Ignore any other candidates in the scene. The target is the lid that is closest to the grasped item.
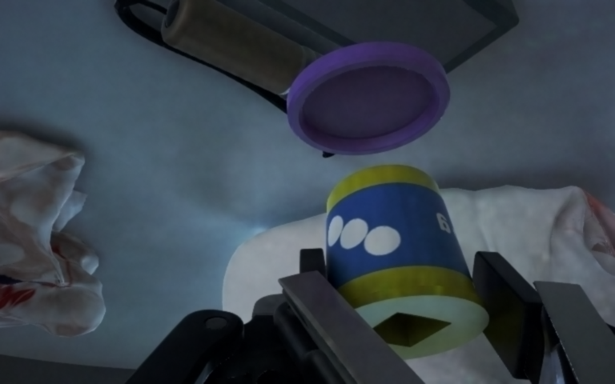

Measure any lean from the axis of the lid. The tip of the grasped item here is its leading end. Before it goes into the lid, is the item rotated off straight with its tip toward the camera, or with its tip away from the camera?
It's rotated with its tip away from the camera.
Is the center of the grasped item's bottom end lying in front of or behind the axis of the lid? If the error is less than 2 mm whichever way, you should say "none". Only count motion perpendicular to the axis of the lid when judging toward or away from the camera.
behind
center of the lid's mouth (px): x=368, y=113
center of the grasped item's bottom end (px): x=382, y=198
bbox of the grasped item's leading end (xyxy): [326, 162, 438, 229]
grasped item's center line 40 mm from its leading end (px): x=400, y=307
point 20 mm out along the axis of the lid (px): x=375, y=167
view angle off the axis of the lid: 54°
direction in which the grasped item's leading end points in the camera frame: [-0.05, -0.80, 0.60]
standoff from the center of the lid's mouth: 18.4 mm
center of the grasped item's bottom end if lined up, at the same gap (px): x=374, y=162
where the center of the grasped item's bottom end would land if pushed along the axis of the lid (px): x=375, y=153
